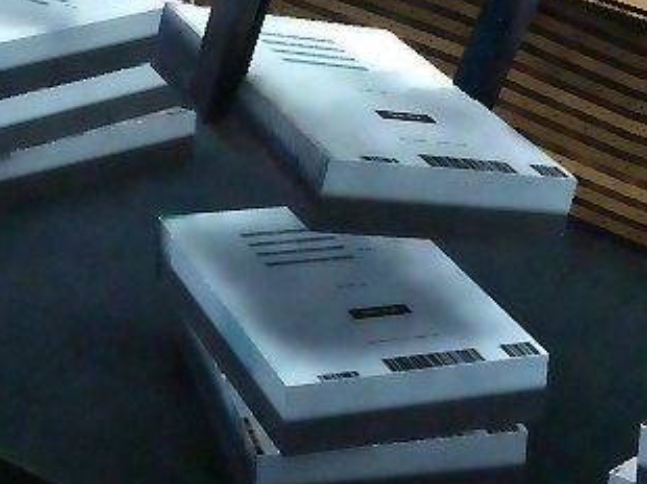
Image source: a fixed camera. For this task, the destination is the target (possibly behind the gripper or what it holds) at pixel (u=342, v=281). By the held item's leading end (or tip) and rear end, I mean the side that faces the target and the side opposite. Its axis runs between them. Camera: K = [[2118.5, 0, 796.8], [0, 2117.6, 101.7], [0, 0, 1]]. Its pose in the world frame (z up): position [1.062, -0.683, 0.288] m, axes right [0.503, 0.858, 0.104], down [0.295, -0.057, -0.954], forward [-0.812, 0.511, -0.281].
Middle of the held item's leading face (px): (345, 152)
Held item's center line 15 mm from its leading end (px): (355, 111)
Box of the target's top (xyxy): [156, 197, 550, 386]
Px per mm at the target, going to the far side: 1.1
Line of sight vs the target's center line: 68°
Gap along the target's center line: 46 mm
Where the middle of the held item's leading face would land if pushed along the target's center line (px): (339, 277)
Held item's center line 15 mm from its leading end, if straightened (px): (347, 110)
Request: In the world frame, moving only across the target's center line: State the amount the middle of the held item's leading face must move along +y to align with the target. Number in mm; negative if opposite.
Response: 0
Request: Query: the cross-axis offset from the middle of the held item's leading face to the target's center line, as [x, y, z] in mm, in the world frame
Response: [3.5, -0.2, 0.0]
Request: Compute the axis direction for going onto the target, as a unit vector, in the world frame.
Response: [0.00, 0.00, -1.00]
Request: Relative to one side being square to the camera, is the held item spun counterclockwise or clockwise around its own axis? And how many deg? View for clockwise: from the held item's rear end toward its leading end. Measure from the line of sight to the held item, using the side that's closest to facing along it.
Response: 27° counterclockwise
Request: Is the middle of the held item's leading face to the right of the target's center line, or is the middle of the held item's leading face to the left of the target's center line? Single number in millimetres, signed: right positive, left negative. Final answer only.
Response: -1
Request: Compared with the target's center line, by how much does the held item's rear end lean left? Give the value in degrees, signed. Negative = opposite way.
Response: -11
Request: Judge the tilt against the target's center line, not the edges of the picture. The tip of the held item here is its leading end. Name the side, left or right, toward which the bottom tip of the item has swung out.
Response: left
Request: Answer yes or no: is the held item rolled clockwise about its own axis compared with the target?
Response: No
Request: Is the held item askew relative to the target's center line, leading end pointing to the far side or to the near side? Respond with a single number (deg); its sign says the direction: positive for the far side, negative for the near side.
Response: -1
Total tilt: 11°
